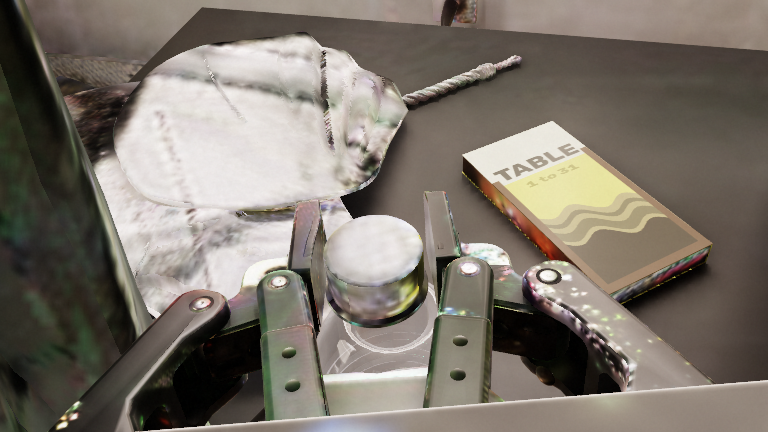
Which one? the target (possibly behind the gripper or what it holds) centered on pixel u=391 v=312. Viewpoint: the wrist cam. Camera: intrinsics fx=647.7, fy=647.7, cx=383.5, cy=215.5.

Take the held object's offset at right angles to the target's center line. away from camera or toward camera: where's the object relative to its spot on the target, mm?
toward camera, 5.9 mm
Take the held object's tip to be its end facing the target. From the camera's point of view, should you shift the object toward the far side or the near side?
The far side
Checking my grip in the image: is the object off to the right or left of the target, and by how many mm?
Left, 3.7 mm
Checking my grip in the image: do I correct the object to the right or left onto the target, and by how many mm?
Right, 3.7 mm
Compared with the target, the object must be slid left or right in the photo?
Right
